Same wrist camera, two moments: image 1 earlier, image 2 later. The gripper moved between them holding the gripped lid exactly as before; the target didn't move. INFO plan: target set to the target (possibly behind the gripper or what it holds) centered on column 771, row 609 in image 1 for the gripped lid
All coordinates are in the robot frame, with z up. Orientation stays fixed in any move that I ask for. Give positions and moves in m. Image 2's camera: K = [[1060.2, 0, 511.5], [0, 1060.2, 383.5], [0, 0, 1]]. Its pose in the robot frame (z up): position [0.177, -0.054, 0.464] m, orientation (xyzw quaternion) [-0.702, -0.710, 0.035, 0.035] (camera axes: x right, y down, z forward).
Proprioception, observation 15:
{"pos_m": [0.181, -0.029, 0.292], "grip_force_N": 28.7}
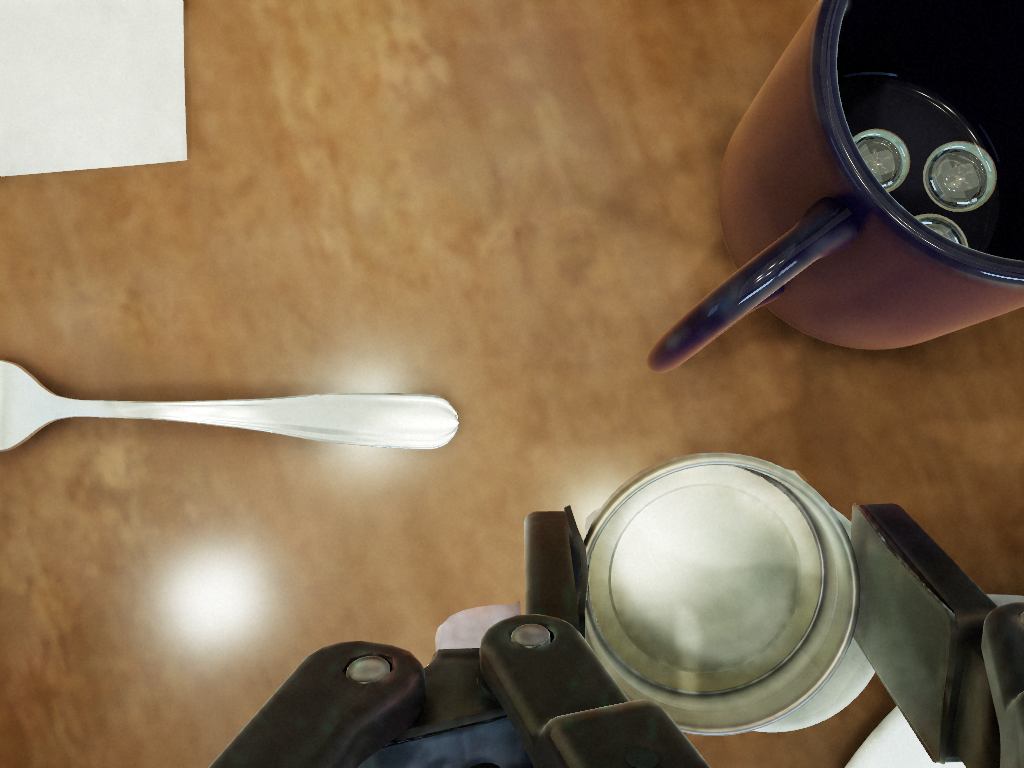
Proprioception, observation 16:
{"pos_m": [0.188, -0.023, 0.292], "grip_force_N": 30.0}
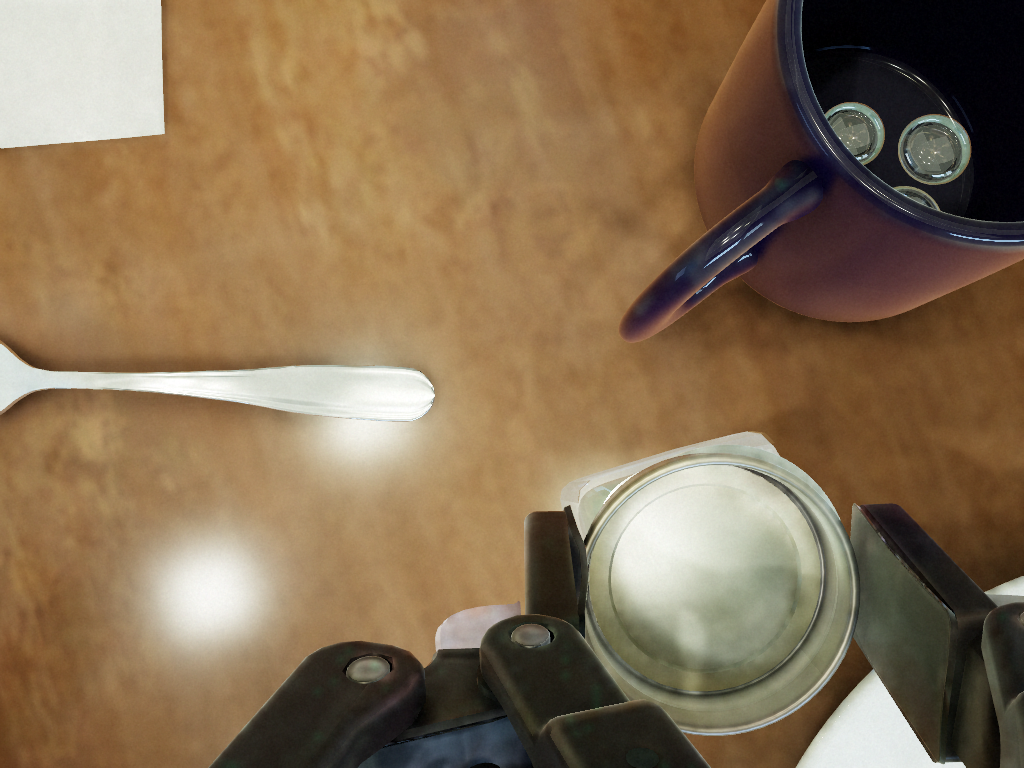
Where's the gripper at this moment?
[0.188, -0.023, 0.292]
